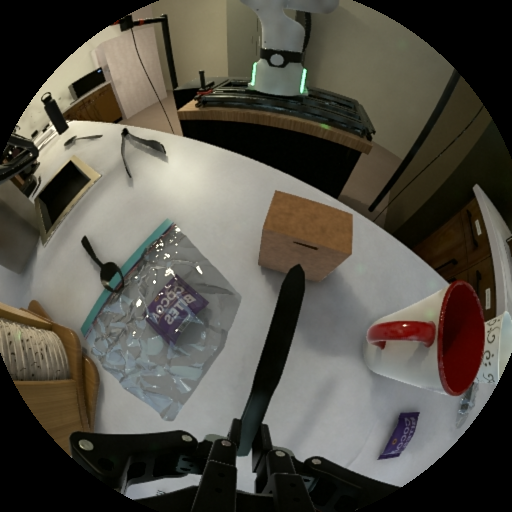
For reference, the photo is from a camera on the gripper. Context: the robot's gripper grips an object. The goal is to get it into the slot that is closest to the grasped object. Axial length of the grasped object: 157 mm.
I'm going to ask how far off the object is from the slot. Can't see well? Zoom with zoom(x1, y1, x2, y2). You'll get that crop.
zoom(230, 190, 380, 340)
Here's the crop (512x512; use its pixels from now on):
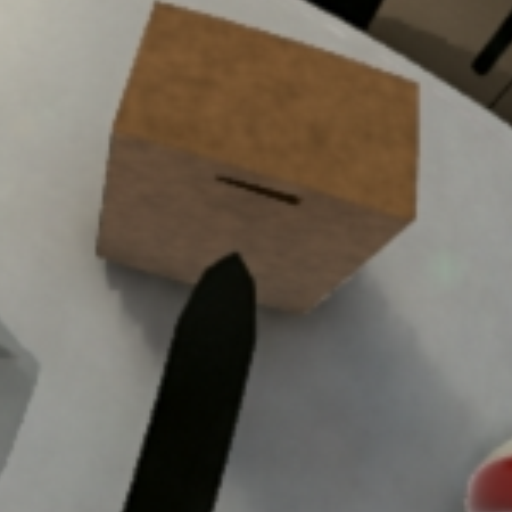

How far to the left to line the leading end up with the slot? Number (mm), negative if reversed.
-2

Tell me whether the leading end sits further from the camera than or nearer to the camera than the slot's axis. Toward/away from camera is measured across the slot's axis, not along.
nearer

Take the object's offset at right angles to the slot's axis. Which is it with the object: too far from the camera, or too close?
Too close to the camera, 7 mm.

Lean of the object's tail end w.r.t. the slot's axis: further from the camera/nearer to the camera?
further

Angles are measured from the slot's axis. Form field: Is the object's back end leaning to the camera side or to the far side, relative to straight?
The back end leans 10° to the far side.

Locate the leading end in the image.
[235, 251]

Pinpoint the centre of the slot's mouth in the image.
[258, 191]

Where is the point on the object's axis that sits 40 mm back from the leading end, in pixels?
[182, 454]

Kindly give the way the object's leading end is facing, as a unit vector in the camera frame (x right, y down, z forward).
[0.28, -0.93, 0.24]

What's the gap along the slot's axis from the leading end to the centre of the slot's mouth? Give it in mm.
18 mm

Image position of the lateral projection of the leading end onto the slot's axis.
[242, 267]

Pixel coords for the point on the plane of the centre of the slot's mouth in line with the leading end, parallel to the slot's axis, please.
[252, 172]

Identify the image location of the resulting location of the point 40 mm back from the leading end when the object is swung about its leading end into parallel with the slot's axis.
[186, 455]

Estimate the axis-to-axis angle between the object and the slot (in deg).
10 deg
